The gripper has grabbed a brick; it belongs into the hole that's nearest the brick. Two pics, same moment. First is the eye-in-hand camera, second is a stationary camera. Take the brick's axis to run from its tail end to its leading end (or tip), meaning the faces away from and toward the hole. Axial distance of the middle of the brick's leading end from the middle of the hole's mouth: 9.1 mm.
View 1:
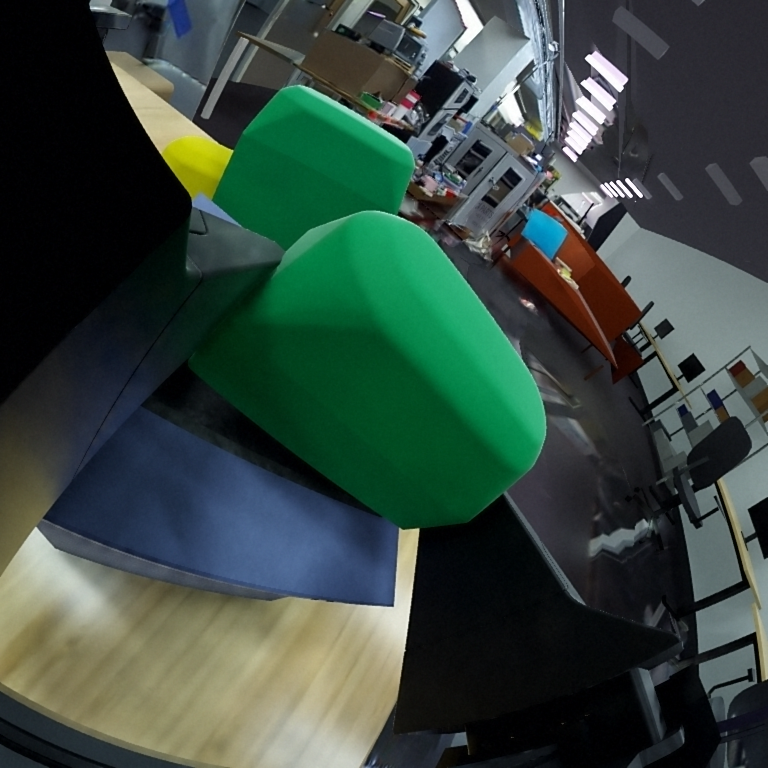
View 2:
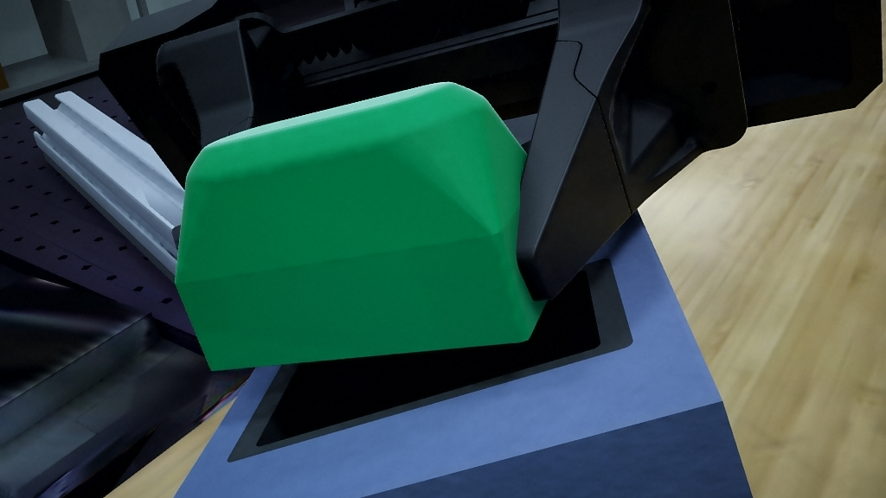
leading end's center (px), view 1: (334, 408)
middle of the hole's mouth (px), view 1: (293, 401)
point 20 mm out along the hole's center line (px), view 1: (356, 376)
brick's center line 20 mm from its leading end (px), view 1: (399, 379)
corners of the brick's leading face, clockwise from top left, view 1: (263, 273), (428, 433), (405, 531), (184, 364)
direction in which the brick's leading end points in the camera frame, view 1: [-0.72, 0.32, 0.61]
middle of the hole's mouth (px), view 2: (429, 353)
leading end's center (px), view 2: (388, 317)
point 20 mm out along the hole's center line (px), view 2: (388, 263)
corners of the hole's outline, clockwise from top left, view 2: (301, 359), (585, 269), (601, 346), (253, 448)
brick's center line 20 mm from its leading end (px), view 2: (356, 220)
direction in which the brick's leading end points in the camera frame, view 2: [0.27, 0.92, 0.30]
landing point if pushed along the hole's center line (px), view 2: (406, 356)
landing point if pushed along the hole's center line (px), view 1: (307, 417)

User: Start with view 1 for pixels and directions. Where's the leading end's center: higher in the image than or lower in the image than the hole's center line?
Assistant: lower

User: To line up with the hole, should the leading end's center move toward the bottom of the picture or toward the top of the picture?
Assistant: up

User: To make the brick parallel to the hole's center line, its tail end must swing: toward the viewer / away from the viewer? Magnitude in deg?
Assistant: 5° away

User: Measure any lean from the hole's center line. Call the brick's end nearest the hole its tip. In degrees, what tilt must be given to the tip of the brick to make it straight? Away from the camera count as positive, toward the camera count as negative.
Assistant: -5°

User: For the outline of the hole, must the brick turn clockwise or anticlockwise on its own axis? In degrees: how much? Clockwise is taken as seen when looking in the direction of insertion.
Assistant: 13° anticlockwise

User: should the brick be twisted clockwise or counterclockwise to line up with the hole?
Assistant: counterclockwise

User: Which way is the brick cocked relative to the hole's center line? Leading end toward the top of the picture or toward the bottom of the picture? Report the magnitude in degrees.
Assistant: 3° down

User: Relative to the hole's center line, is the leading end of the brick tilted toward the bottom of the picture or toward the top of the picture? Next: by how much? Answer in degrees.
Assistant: 3° down

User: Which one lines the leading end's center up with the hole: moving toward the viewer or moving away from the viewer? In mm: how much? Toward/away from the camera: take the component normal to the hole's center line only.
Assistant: 2.5 mm toward

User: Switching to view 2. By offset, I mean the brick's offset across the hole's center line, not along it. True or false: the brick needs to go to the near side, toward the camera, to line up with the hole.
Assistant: True
